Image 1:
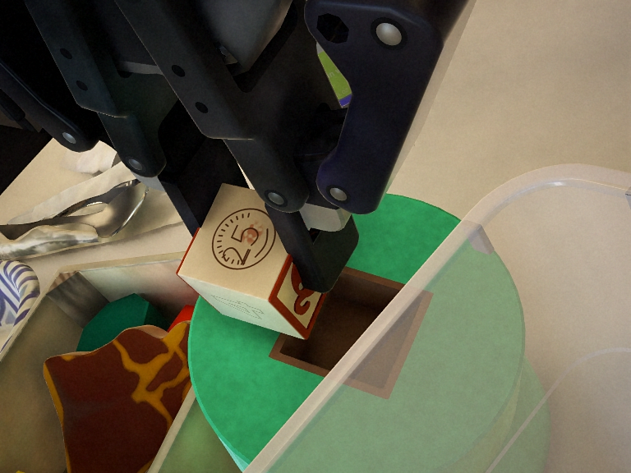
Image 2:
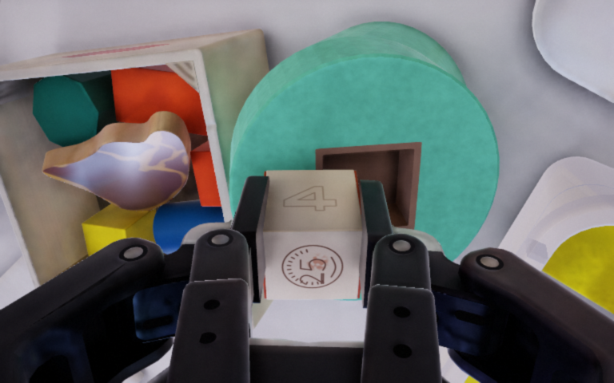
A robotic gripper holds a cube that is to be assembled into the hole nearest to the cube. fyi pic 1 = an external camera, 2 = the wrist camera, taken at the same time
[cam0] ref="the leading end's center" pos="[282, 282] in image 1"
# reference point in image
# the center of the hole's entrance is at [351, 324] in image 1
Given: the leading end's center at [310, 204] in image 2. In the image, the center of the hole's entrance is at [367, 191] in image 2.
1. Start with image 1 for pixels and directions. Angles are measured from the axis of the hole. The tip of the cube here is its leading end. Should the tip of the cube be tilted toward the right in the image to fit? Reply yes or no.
no
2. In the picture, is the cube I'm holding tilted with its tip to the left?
No
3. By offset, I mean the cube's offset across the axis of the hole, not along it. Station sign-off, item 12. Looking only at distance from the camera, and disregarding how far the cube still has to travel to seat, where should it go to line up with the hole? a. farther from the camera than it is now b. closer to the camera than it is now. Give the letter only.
b
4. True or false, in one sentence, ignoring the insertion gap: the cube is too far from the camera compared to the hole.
True, it is too far from the camera.
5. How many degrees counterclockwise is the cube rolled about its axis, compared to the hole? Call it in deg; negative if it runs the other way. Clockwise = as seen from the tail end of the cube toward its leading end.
0
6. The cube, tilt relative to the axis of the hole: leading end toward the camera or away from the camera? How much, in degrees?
Away, 4°
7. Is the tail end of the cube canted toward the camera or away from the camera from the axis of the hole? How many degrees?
Toward, 4°
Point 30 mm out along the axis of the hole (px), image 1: [339, 269]
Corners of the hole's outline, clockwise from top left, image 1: [322, 266], [423, 297], [383, 389], [279, 352]
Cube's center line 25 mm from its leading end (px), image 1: [248, 245]
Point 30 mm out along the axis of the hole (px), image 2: [388, 235]
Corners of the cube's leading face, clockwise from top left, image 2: [263, 169], [356, 168], [352, 235], [268, 236]
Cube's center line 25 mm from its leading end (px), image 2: [310, 256]
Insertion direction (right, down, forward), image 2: [-0.11, -0.45, 0.89]
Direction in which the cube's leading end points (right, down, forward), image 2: [0.00, -0.60, 0.80]
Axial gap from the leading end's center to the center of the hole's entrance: 9.0 mm
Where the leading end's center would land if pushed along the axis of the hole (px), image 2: [307, 192]
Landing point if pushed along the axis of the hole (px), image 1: [287, 298]
